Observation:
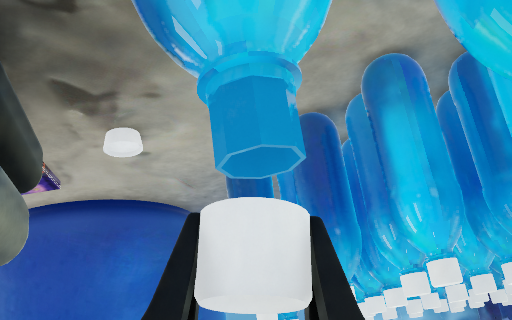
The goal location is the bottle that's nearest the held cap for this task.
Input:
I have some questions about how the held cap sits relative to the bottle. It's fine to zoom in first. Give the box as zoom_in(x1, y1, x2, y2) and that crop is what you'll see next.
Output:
zoom_in(140, 80, 380, 320)
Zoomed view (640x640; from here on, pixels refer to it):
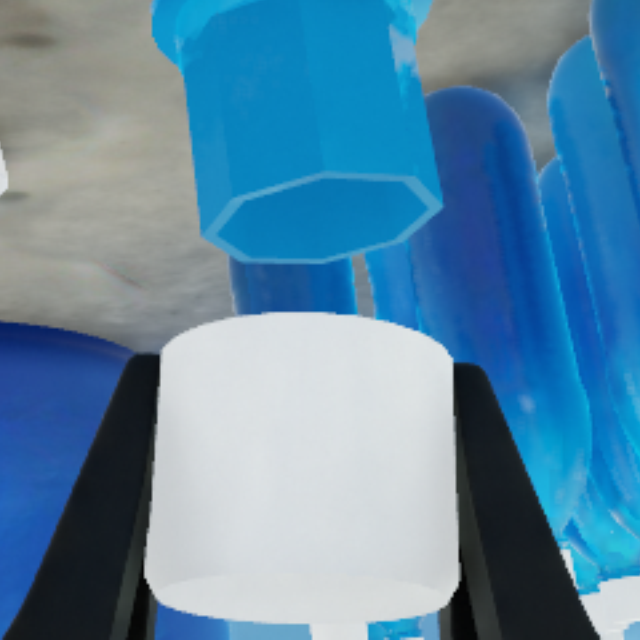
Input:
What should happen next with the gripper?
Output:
Swing the held cap's rear end 8° right and 4° to the far side, pivoting on its leading end. Move the held cap 3.9 mm right and 6.5 mm to the near side. Then guide it straight on.
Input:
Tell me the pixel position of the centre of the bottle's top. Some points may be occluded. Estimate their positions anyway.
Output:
(323, 221)
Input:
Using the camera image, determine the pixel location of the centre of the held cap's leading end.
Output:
(306, 366)
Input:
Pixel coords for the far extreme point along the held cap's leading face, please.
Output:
(312, 411)
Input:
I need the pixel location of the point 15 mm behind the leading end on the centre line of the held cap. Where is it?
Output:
(303, 508)
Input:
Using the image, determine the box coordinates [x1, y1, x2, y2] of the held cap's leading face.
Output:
[159, 312, 452, 411]
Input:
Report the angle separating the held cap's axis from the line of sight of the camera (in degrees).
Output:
71
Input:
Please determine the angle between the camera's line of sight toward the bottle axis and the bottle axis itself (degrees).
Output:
68
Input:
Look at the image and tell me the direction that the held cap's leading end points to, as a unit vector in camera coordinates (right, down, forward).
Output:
[0.02, -0.90, 0.44]
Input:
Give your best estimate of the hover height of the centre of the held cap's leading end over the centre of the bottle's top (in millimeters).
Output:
13.4
